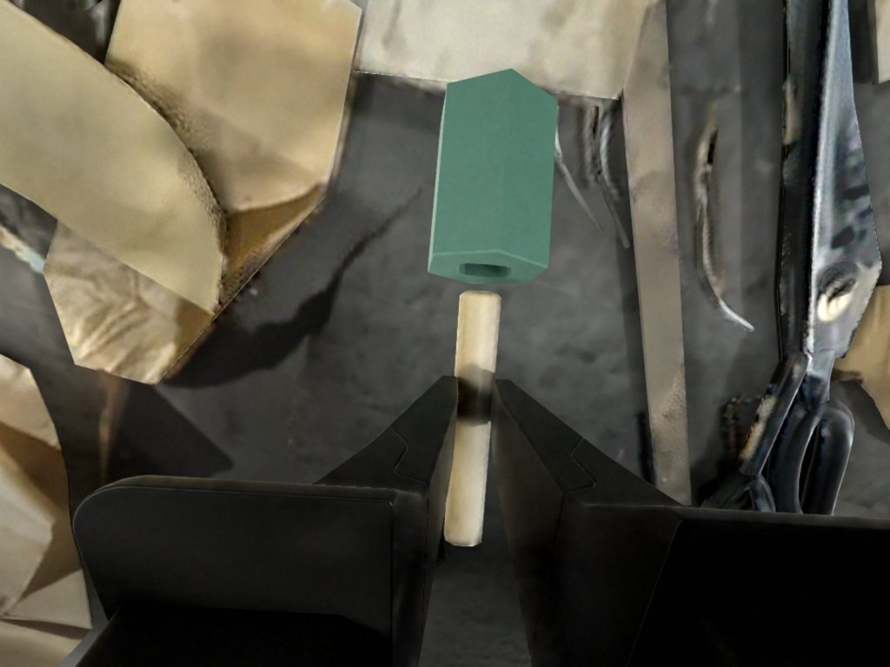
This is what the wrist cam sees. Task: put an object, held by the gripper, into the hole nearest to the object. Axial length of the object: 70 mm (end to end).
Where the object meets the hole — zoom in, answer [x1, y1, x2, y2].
[370, 190, 590, 410]
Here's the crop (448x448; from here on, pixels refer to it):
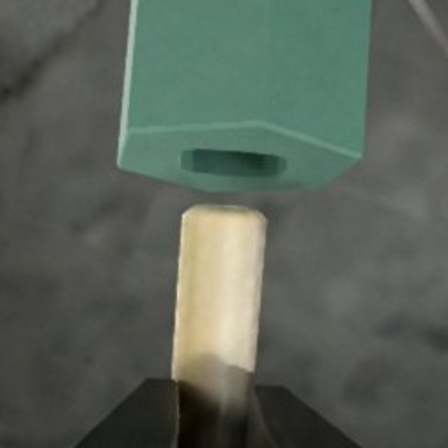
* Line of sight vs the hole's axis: 75 degrees
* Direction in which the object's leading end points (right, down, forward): [0.06, -0.99, -0.16]
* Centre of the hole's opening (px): (232, 164)
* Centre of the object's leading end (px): (225, 206)
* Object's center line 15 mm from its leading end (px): (216, 322)

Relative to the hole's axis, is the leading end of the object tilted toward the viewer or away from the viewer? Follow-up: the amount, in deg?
16 degrees toward

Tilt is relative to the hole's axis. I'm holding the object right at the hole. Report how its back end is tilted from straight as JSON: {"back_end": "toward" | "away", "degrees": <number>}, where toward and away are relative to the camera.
{"back_end": "away", "degrees": 16}
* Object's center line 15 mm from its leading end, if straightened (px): (216, 324)
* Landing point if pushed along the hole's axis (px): (227, 177)

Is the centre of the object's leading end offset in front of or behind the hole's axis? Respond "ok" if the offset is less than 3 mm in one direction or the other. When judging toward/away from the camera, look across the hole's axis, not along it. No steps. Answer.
Behind
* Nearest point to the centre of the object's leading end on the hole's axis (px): (229, 195)

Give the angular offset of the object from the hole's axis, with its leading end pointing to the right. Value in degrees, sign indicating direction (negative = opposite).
0
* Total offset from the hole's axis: 6.4 mm
